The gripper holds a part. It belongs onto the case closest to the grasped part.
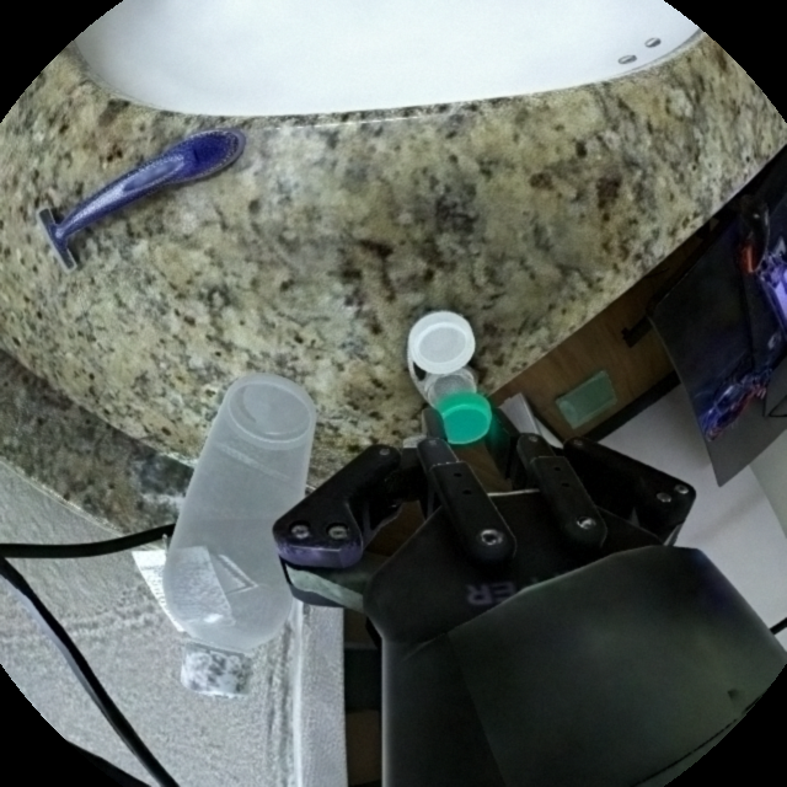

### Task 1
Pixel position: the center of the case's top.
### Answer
[451, 393]
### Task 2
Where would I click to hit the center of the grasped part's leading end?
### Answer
[461, 413]
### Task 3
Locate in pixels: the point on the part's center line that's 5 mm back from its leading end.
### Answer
[462, 420]
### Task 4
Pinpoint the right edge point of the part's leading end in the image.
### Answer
[490, 406]
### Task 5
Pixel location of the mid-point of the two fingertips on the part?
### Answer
[461, 424]
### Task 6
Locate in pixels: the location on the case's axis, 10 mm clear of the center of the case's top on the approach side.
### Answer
[454, 406]
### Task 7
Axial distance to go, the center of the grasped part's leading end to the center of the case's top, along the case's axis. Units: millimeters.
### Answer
12 mm
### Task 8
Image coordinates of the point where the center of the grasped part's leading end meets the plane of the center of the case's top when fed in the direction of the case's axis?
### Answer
[457, 398]
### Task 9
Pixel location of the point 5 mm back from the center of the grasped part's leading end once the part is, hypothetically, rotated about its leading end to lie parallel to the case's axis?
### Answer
[463, 421]
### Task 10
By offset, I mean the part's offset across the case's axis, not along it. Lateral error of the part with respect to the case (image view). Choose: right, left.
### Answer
Right
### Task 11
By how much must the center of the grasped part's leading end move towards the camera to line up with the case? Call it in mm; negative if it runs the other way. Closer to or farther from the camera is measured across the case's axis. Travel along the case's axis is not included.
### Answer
+5
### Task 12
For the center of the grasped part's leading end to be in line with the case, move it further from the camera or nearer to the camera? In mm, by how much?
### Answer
5 mm nearer
